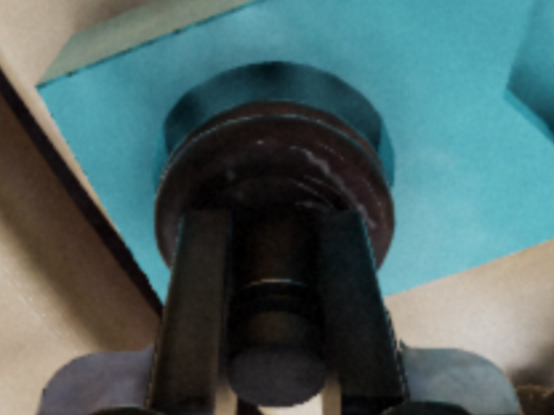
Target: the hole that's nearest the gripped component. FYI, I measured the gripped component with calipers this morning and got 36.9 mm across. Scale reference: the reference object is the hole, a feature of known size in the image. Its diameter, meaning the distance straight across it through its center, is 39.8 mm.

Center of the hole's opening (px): (273, 176)
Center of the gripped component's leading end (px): (273, 198)
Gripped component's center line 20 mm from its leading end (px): (275, 278)
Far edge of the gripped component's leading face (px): (275, 284)
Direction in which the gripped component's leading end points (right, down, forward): [0.00, -0.43, 0.90]
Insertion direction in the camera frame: [-0.01, -0.43, 0.90]
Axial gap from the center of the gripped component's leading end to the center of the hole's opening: 2 mm
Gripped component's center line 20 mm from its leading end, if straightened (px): (275, 278)
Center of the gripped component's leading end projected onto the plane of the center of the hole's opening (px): (273, 189)
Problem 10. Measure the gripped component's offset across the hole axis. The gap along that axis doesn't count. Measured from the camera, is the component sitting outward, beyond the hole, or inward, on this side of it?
Outward
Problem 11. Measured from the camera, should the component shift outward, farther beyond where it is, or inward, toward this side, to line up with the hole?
Inward
